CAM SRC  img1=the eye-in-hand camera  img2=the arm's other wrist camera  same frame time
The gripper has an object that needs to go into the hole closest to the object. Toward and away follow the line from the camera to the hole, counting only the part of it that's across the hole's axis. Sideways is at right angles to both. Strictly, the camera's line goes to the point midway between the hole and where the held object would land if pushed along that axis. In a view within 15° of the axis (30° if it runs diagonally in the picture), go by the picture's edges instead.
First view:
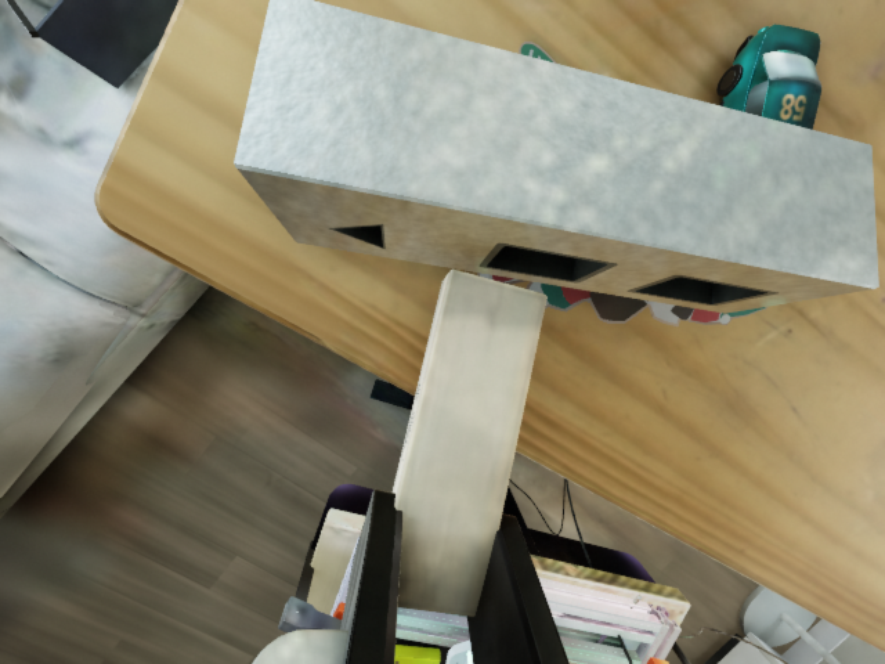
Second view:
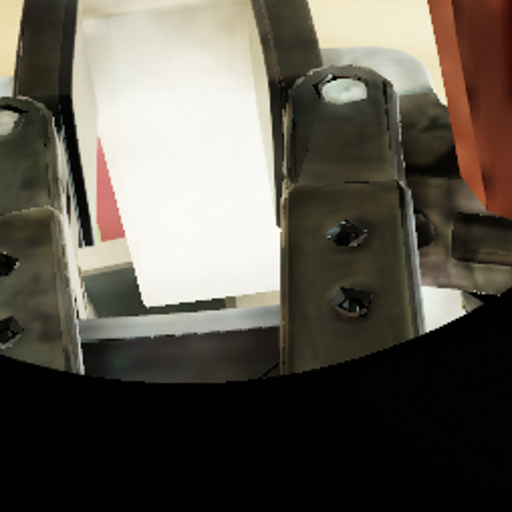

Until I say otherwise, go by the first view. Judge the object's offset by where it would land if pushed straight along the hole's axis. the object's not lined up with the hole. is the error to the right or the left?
to the left

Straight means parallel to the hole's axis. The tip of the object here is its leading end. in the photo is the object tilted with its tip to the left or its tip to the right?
right

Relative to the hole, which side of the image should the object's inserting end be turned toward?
Left

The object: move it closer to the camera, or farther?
Farther
